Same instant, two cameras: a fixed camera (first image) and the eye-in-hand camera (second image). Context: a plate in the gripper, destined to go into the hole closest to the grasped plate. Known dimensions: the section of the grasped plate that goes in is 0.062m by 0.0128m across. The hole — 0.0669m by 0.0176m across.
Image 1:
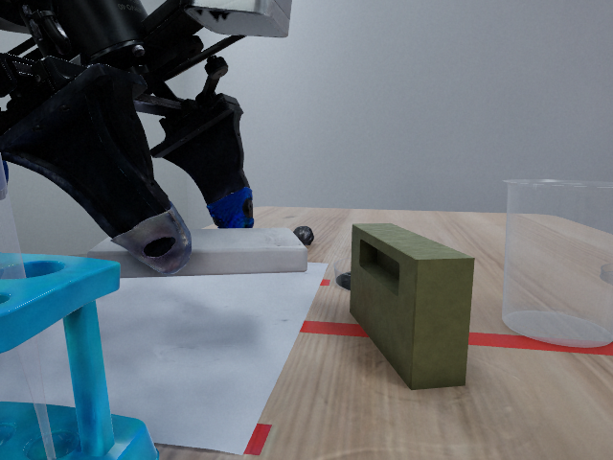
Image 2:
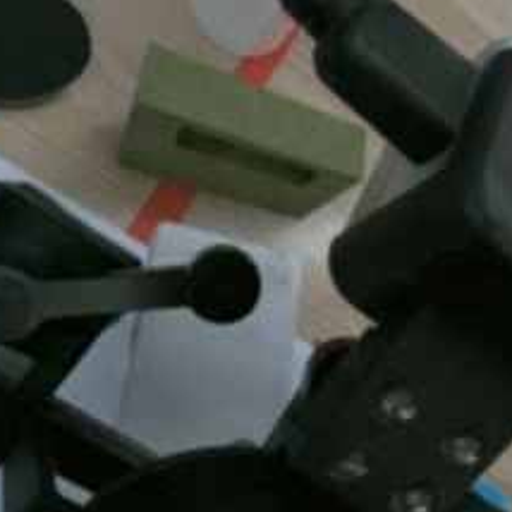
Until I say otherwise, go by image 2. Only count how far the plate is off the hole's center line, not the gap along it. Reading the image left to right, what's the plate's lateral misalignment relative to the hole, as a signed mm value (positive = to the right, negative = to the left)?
-1.9 mm

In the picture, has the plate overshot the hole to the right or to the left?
It has overshot to the left.

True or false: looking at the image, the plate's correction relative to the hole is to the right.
True

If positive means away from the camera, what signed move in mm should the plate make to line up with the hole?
+10.9 mm

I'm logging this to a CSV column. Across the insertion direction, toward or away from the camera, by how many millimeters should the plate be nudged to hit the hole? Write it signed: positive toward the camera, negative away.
-10.9
